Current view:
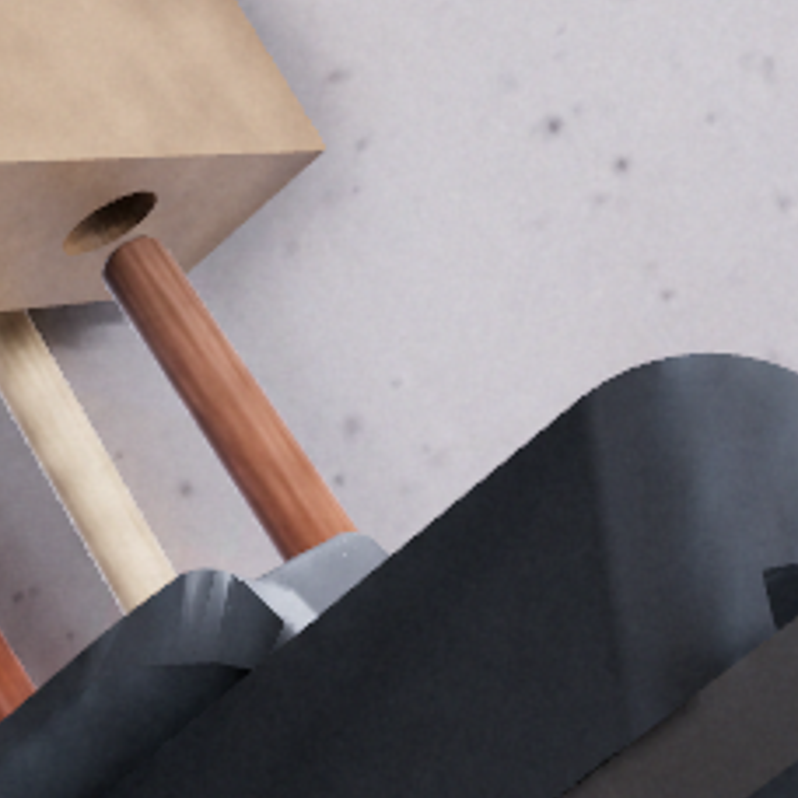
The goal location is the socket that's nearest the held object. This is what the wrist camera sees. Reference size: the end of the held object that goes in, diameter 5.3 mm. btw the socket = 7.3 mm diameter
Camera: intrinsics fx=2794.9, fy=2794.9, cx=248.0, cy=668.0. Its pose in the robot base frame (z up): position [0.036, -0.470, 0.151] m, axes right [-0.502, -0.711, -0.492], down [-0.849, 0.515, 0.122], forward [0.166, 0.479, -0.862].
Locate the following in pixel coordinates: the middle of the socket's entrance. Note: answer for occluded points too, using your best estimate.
(109, 223)
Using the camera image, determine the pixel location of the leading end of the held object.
(126, 252)
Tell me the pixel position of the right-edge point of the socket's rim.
(156, 194)
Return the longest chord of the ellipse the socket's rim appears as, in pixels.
108
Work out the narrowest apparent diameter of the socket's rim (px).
35
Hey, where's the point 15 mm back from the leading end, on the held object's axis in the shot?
(242, 429)
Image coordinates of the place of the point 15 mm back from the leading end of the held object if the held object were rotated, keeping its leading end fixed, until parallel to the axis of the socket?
(238, 438)
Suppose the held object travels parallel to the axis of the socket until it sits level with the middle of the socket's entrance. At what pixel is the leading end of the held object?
(108, 222)
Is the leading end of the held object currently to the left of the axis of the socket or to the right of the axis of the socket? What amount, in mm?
0.0 mm
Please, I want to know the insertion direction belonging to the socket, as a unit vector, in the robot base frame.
[1.00, 0.00, 0.00]
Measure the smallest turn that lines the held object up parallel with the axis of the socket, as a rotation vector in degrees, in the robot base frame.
[0, -4, -4]
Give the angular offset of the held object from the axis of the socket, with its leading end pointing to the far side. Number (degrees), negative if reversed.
5
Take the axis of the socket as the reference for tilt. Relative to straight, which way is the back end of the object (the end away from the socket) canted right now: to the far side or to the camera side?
Camera side
